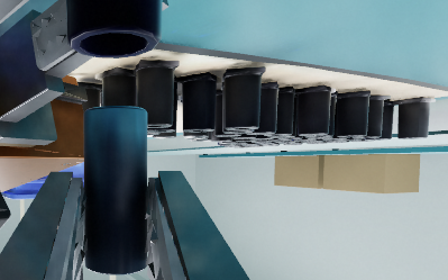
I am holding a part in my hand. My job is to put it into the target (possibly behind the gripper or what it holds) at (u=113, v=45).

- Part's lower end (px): (115, 110)
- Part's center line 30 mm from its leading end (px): (115, 261)
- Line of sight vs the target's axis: 72°
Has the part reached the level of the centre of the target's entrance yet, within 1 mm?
No
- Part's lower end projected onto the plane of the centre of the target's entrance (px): (115, 39)
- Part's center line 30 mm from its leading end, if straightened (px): (115, 261)
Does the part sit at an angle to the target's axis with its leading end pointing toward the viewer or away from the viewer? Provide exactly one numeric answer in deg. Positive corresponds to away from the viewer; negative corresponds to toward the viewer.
1
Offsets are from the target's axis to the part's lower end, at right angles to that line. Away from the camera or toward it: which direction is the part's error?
Toward the camera.
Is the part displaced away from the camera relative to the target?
No
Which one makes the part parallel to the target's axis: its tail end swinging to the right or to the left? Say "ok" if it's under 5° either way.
ok
